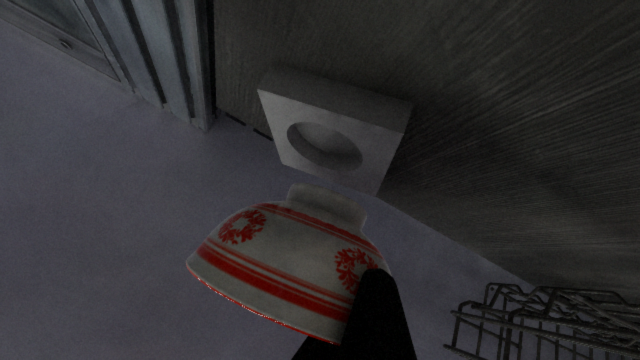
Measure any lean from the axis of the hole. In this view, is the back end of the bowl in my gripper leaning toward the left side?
No

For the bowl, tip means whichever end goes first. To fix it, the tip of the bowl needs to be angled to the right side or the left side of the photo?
It needs to be angled to the right side.

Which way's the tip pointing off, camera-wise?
Toward the camera.

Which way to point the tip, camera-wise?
Away from the camera.

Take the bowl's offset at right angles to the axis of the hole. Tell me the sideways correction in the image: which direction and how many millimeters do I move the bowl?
Left, 16.1 mm

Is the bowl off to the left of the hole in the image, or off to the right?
It's off to the right.

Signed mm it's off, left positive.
-16.1 mm
